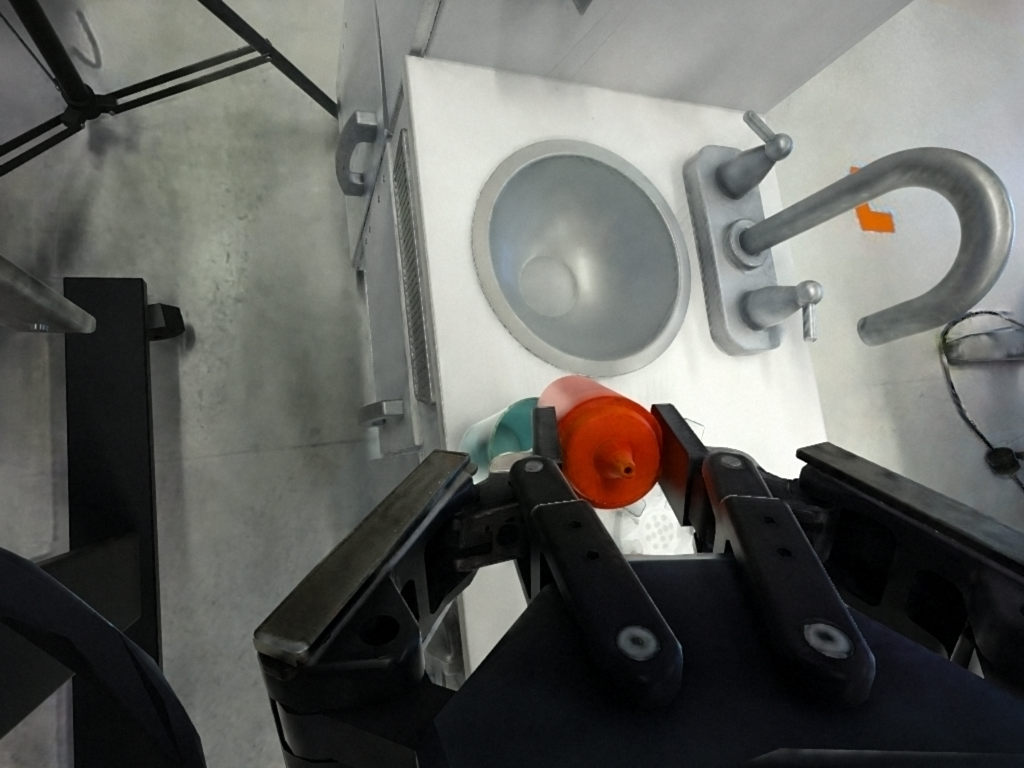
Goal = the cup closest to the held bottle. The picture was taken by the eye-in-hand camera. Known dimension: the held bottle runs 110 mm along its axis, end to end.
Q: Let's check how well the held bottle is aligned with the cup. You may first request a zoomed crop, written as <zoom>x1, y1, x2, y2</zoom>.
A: <zoom>430, 220, 860, 650</zoom>
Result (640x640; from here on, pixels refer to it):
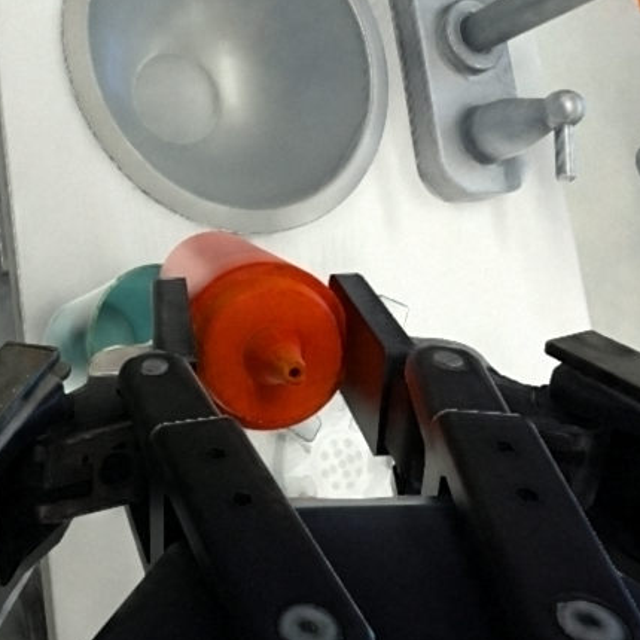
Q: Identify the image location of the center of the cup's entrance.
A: (162, 339)
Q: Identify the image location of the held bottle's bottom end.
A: (213, 285)
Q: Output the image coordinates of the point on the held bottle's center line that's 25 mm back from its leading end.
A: (224, 299)
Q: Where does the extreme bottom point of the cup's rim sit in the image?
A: (175, 412)
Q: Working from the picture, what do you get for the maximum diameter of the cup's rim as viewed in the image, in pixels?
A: 146
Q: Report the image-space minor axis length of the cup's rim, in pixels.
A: 131
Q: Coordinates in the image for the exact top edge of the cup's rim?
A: (150, 267)
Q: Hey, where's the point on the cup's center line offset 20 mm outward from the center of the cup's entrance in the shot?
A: (191, 336)
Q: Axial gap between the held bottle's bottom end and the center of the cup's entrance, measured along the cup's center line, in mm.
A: 9 mm
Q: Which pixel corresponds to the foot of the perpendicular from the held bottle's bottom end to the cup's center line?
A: (174, 337)
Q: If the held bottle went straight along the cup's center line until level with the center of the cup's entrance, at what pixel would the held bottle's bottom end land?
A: (200, 288)
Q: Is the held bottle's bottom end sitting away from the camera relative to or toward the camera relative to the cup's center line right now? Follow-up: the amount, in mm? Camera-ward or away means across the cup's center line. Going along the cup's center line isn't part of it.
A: 16 mm away
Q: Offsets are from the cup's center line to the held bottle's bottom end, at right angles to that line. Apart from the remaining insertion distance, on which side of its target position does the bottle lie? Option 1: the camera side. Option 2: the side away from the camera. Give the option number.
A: 2
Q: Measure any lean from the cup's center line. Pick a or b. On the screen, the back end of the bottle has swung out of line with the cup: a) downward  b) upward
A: a
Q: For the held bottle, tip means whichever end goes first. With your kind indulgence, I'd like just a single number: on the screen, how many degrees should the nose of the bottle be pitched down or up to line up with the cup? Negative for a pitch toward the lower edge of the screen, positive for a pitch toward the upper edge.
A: -11°
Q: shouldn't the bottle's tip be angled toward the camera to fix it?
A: yes
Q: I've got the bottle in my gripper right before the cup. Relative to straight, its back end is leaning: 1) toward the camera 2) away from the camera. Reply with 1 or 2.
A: 1
